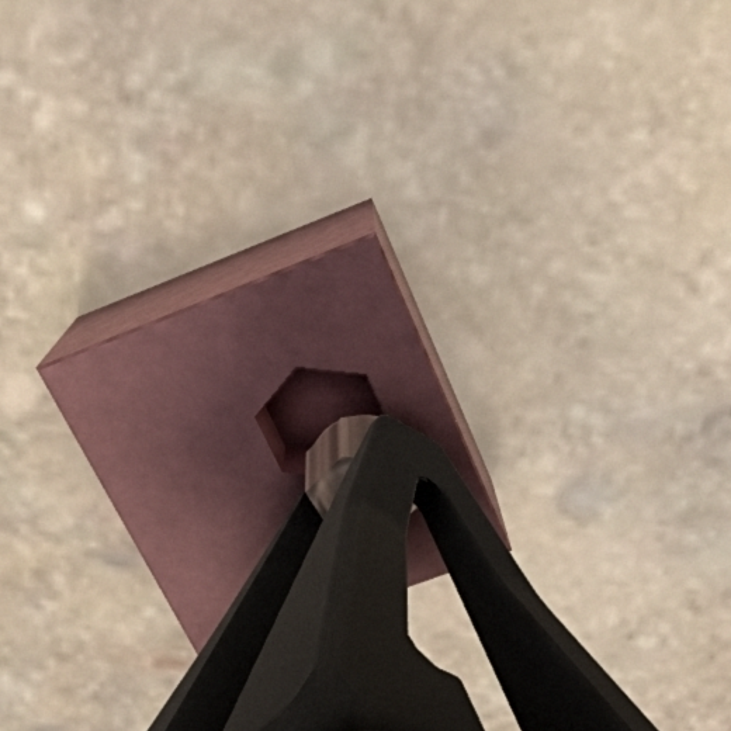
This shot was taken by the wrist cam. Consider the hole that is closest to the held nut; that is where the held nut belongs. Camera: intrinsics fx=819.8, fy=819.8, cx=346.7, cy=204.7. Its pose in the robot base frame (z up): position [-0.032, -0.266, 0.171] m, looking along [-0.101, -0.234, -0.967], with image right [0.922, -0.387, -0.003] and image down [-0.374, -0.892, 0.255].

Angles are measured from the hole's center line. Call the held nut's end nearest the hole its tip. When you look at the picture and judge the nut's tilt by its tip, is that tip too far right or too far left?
The tip is too far left.

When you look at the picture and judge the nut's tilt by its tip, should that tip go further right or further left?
The tip should go further right.
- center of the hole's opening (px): [323, 424]

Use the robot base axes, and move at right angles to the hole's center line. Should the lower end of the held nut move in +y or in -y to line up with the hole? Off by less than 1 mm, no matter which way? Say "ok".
+y

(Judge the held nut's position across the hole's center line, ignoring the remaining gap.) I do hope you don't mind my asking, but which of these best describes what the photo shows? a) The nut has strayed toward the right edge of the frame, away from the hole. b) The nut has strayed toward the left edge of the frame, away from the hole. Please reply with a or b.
a

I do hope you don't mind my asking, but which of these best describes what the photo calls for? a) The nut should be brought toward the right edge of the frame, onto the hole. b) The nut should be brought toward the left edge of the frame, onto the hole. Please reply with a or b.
b
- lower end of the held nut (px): [363, 450]
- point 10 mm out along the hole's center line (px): [321, 451]

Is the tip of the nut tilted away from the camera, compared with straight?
No

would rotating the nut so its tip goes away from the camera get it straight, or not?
yes

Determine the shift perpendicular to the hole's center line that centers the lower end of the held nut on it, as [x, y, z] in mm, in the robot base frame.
[-5.8, 6.2, 0.0]

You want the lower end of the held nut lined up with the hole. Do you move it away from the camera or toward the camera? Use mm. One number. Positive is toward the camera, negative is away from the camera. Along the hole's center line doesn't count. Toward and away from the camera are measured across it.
3.4

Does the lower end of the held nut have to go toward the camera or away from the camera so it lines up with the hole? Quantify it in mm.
3.4 mm toward

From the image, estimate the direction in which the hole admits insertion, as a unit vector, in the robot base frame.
[0.00, 0.00, -1.00]

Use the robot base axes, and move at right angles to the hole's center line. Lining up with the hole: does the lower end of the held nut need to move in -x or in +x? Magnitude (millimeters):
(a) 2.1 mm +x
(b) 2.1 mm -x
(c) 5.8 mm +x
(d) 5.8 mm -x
d

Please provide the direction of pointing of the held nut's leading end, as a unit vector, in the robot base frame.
[0.07, 0.25, -0.96]
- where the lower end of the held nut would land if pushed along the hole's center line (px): [362, 440]
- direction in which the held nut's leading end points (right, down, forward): [-0.03, -0.50, 0.87]
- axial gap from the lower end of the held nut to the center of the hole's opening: 3.7 mm
